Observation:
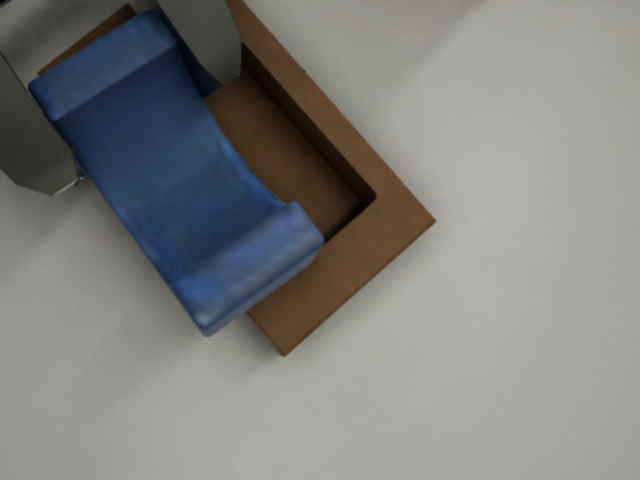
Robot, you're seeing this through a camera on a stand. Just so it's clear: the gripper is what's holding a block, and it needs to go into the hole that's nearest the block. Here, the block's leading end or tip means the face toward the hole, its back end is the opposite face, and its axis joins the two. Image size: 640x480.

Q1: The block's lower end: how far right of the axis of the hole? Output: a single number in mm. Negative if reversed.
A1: -14.3
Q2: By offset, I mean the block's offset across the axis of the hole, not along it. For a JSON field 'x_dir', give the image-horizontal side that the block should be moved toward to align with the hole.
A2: right
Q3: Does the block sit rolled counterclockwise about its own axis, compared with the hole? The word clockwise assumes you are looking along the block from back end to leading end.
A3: No
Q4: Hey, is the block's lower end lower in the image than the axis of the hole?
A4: Yes
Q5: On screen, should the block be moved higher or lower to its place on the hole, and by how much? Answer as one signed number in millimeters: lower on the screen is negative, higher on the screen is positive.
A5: +14.0 mm
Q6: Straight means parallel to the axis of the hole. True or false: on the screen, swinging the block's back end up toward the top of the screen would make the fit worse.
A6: True
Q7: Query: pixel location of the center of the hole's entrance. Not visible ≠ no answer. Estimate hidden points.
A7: (245, 141)
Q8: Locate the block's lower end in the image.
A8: (183, 195)
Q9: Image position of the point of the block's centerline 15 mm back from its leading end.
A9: (179, 179)
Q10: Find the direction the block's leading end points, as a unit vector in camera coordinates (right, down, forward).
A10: [-0.11, 0.18, 0.98]
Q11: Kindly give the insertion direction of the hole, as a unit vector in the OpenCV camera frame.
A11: [-0.11, 0.12, 0.99]
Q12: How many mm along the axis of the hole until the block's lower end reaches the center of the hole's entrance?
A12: Hard to tell from nearly end-on: probably 0 to 14 mm. A side view would settle it.
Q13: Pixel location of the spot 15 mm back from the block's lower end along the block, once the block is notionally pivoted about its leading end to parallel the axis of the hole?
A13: (179, 183)
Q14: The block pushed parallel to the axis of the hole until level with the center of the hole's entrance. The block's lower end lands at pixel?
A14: (183, 198)
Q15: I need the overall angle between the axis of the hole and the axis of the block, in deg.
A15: 3
